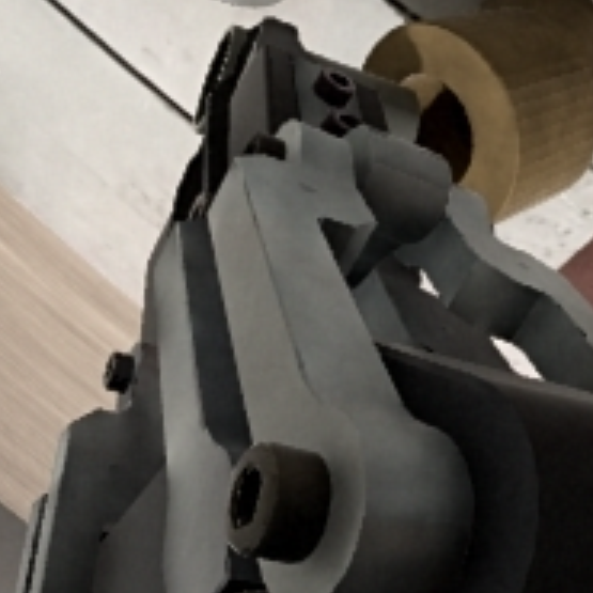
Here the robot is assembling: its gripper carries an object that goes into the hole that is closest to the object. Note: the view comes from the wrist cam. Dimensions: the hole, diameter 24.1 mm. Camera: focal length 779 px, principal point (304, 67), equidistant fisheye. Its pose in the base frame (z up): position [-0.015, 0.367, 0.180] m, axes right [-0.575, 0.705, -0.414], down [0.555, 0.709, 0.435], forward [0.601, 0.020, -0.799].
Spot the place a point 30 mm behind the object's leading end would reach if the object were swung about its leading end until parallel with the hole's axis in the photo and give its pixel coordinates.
(271, 176)
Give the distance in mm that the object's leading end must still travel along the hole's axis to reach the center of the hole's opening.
7 mm
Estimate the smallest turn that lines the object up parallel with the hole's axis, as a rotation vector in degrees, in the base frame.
[-35, -7, 4]
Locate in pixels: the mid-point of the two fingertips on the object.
(250, 70)
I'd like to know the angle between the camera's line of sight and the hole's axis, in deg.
45°
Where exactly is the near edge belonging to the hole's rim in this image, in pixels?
(469, 120)
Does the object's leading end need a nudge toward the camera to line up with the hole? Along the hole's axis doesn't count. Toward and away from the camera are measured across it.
yes
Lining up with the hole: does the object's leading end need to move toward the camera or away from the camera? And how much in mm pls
toward, 3 mm
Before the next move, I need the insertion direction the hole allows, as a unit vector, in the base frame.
[-0.17, 0.46, -0.87]
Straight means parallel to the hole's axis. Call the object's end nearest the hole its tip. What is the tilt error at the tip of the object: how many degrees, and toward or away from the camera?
17° toward the camera
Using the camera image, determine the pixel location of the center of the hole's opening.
(427, 133)
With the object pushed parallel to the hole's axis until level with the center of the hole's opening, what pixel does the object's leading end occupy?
(417, 133)
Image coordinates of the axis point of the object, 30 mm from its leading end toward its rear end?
(252, 91)
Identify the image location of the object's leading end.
(394, 140)
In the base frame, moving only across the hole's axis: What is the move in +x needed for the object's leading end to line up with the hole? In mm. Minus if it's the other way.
-2
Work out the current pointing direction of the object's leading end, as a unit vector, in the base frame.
[-0.21, 0.88, -0.42]
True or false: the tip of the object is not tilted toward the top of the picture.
True
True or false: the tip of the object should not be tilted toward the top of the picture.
False
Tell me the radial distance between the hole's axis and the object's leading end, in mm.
3 mm
